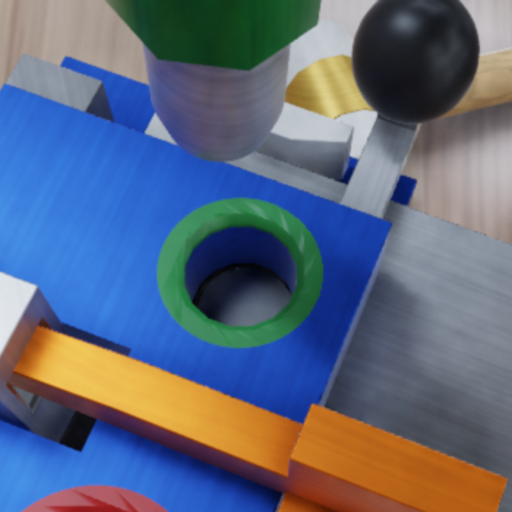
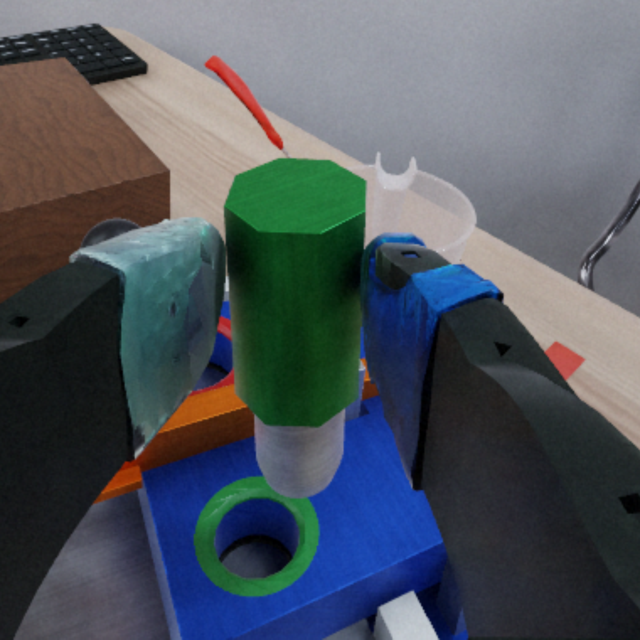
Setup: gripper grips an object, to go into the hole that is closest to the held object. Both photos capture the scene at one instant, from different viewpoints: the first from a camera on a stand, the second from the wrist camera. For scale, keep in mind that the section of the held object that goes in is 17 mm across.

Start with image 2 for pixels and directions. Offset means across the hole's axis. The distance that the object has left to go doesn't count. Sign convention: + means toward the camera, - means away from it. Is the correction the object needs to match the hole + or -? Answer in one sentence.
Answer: The correction is -.

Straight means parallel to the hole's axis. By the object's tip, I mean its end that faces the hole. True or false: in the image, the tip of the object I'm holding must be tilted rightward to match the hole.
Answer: False

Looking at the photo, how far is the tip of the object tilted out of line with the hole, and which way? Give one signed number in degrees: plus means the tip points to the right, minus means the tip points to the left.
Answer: 4°

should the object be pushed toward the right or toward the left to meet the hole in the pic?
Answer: toward the left
